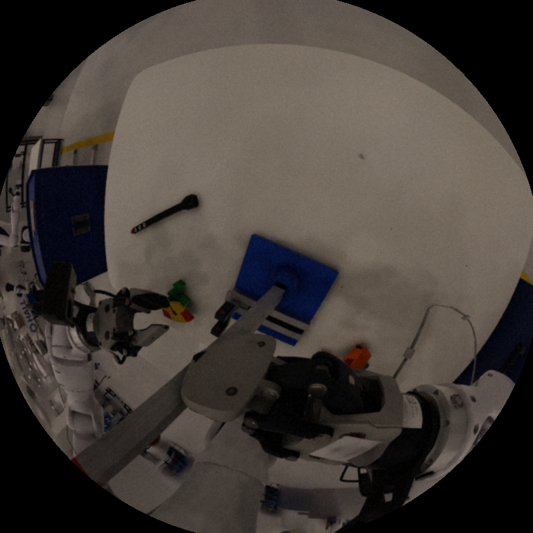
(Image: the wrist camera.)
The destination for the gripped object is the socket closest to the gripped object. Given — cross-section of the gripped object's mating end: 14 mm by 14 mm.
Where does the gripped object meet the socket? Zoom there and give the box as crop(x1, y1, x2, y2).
crop(220, 260, 320, 360)
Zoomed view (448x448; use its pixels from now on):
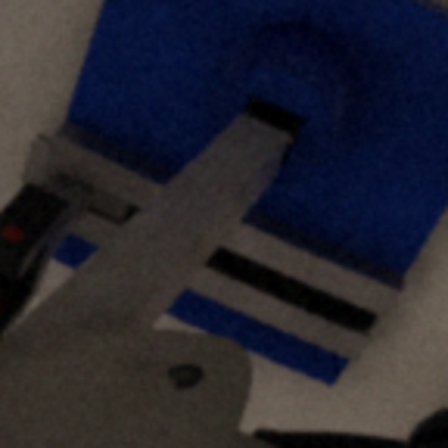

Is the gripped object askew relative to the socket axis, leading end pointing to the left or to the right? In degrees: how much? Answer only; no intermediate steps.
9° right

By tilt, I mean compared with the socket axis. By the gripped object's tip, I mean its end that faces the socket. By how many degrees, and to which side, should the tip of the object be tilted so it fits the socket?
9° to the left

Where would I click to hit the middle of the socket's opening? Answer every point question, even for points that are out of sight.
[267, 130]

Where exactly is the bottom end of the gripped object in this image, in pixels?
[258, 145]

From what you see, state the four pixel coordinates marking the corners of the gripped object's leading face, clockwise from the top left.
[241, 112], [290, 133], [275, 178], [227, 156]

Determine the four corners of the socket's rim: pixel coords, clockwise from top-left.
[251, 96], [303, 119], [282, 164], [232, 141]

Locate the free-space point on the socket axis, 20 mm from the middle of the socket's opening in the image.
[252, 164]

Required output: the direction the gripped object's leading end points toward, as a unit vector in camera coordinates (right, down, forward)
[0.39, -0.25, 0.88]

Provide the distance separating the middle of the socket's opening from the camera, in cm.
23.1 cm

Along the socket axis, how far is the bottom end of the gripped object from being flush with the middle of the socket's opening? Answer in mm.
10 mm

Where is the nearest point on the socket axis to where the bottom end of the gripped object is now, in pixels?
[260, 146]

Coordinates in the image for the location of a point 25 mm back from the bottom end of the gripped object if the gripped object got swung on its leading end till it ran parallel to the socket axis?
[237, 192]

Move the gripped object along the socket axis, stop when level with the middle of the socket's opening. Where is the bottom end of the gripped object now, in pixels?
[265, 129]

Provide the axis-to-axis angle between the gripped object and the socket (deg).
9
